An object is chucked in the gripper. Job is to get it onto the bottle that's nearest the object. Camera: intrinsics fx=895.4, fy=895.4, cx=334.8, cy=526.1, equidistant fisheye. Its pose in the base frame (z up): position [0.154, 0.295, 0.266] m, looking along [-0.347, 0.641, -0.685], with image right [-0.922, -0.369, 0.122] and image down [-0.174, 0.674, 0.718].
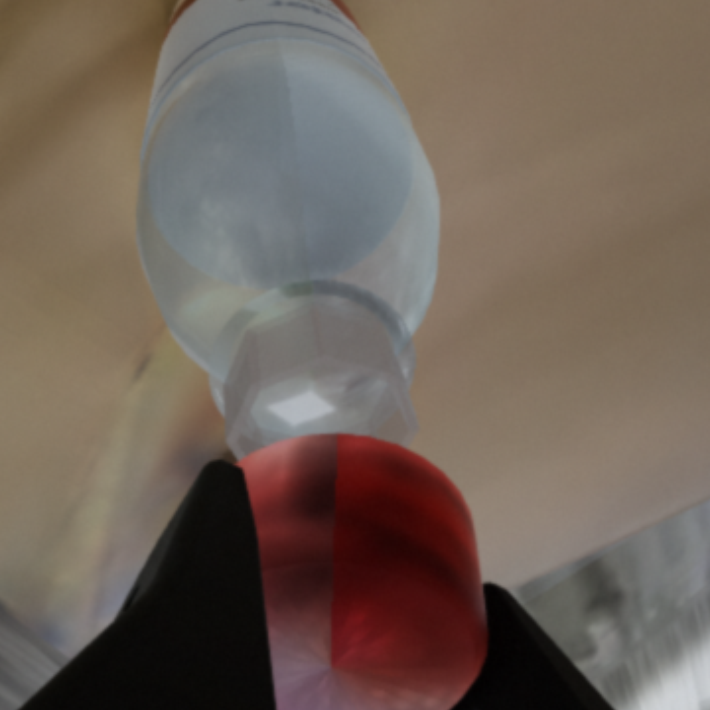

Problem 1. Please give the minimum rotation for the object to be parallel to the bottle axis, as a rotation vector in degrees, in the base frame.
[-1, -9, 0]
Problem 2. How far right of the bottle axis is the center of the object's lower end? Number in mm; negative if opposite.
-0.9
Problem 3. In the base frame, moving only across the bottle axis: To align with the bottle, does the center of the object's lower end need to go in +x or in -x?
-x
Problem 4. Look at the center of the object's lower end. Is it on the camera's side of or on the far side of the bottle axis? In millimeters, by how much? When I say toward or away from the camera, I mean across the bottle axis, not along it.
Camera's side, 6.2 mm
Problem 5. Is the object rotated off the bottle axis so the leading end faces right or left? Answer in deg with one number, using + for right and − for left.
7.3
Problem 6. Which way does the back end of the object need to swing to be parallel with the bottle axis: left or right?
Right
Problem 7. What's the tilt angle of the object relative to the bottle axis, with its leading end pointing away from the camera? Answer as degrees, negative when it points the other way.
5.1
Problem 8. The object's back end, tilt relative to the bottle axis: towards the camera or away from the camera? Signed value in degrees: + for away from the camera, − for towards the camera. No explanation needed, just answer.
-5.1
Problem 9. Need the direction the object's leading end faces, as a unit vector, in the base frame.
[-0.15, 0.02, -0.99]
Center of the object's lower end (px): (335, 549)
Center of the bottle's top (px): (322, 434)
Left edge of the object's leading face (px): (195, 560)
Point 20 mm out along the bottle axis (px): (341, 539)
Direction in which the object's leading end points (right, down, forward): [0.02, -0.67, 0.74]
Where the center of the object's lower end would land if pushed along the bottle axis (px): (310, 401)
